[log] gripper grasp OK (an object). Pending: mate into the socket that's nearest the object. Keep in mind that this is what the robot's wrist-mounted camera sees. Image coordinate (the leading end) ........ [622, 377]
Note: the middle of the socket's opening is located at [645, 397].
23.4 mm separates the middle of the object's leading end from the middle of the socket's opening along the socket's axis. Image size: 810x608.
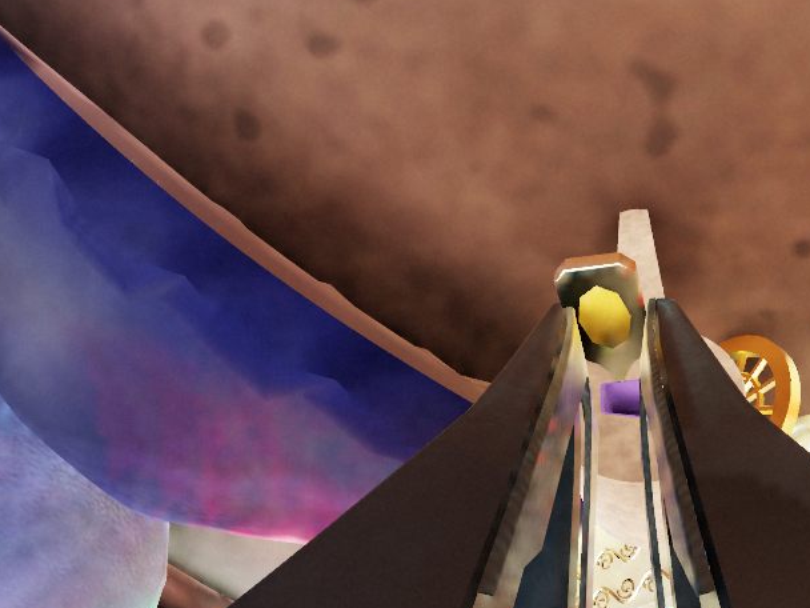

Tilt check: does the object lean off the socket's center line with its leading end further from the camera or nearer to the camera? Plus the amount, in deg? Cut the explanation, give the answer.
Nearer, 4.3°

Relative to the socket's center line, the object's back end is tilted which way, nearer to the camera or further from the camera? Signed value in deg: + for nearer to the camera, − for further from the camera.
-4.3

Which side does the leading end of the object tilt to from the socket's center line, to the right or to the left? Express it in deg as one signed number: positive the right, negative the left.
+0.6

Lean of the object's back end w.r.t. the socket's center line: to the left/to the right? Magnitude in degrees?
Left, 0.6°

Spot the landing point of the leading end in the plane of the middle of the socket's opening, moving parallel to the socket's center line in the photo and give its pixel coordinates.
[640, 449]

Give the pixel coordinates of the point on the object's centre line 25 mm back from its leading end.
[592, 260]

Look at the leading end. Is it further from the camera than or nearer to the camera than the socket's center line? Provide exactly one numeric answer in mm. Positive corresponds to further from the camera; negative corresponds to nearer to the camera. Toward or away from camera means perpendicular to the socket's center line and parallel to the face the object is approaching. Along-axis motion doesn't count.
-12.3

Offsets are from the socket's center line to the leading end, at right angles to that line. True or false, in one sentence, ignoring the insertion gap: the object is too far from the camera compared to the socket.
False, it is not too far from the camera.

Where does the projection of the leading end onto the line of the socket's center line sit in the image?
[630, 322]
